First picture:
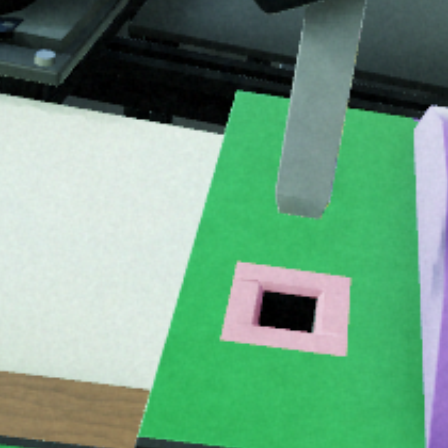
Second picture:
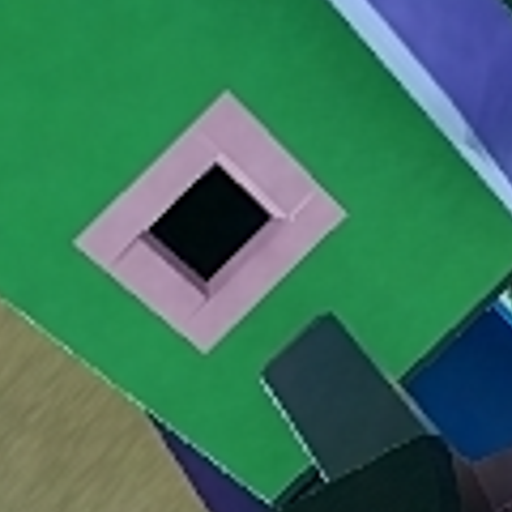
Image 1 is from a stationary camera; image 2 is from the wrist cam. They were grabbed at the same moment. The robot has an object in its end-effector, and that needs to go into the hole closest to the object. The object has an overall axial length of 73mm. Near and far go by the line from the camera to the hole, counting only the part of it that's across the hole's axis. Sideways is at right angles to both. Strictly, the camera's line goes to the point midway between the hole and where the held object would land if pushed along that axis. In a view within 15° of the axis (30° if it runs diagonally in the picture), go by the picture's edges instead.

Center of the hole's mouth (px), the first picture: (289, 306)
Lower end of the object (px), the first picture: (300, 209)
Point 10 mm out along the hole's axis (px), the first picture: (295, 267)
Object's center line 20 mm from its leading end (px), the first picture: (318, 106)
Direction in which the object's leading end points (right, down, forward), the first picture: [-0.19, 0.95, 0.24]
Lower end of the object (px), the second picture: (315, 361)
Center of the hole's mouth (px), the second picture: (215, 228)
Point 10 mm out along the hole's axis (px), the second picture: (248, 268)
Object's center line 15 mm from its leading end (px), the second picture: (356, 417)
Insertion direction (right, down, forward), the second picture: [-0.44, -0.53, 0.73]
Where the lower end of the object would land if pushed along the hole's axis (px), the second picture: (223, 248)
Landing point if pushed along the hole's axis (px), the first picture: (282, 315)

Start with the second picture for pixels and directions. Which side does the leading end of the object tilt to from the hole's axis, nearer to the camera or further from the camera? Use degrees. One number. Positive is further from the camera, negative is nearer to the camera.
14

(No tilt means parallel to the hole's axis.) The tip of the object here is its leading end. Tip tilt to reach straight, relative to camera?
14° toward the camera.

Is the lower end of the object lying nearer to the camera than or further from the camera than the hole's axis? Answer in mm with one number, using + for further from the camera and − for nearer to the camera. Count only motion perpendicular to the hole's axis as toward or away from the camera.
3

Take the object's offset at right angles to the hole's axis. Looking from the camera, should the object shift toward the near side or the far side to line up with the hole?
Near side

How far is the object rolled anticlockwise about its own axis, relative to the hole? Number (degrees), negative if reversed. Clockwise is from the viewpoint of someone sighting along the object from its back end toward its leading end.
-1

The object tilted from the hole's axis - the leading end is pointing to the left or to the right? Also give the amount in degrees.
1° right

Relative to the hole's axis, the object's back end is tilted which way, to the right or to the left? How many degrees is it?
1° left
